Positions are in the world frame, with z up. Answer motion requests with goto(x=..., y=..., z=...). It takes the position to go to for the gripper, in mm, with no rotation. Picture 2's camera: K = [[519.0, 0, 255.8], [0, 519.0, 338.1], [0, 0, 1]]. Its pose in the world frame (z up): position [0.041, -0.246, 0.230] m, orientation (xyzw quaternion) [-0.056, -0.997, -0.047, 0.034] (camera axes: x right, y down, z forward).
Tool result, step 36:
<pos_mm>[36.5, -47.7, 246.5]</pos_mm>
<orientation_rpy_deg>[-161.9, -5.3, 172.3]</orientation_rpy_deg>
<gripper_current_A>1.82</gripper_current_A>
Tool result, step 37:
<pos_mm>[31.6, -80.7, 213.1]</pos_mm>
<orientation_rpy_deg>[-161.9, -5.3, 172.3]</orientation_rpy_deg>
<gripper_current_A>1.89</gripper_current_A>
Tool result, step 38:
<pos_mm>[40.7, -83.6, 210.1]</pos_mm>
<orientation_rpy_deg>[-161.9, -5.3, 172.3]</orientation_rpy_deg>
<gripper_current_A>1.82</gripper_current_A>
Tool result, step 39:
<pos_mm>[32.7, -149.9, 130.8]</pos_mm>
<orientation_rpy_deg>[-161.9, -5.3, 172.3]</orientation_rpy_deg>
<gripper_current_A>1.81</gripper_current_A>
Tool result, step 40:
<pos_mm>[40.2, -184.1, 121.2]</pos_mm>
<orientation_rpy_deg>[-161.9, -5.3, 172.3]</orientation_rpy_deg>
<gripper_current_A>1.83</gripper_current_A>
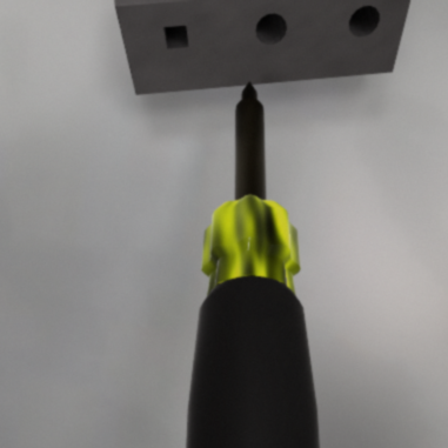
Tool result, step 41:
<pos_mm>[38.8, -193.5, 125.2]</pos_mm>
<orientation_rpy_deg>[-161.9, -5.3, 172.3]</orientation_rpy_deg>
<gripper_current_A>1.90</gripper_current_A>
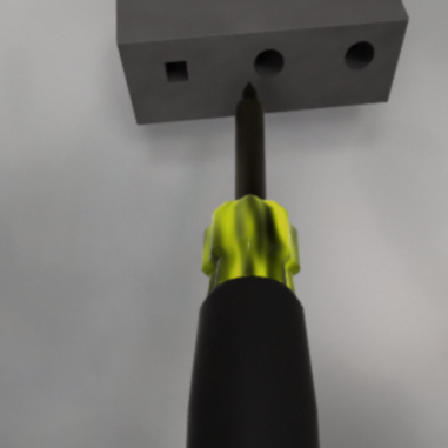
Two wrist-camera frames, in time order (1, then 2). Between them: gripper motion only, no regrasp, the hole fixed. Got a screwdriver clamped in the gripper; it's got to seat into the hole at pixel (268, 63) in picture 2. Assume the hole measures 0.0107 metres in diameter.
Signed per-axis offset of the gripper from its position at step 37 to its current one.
[7.2, -112.8, -87.9]
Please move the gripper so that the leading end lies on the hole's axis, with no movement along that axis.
goto(x=30.7, y=-192.6, z=123.8)
